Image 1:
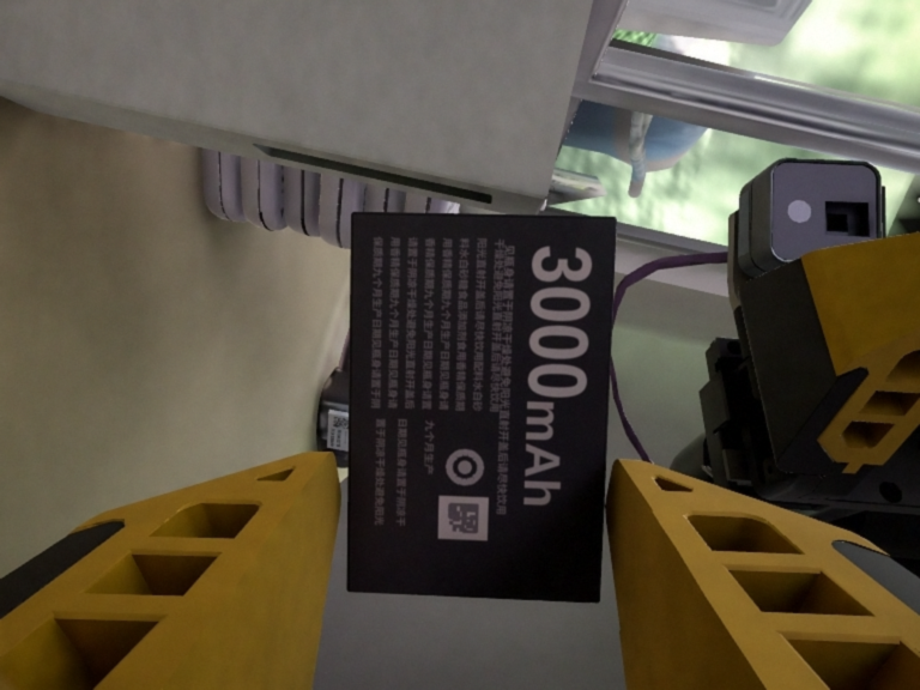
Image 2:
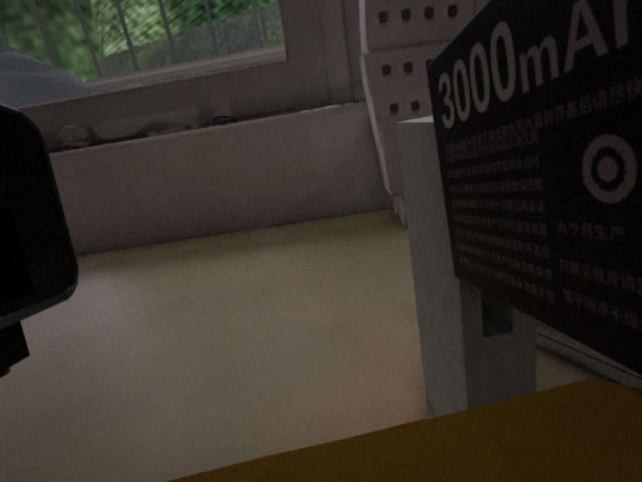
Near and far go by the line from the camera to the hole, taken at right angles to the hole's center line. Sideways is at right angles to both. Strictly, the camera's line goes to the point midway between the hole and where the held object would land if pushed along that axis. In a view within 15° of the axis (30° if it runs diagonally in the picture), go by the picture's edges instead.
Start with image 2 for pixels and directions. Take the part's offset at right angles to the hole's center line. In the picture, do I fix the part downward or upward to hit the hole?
Fix it downward in the picture.
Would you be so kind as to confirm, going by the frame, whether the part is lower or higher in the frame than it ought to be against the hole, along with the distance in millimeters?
Higher, 13 mm
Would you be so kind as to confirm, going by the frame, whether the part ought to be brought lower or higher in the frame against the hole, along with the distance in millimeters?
Lower, 13 mm
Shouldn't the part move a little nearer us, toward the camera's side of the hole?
No
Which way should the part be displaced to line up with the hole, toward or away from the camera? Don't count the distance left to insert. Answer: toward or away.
away
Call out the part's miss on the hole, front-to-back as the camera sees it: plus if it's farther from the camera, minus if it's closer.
-24 mm
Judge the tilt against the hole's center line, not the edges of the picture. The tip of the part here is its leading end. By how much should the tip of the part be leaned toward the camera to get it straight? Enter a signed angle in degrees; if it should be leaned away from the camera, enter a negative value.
7°
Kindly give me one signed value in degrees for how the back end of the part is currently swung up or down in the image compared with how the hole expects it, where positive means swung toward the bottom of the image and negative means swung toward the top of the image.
-9°
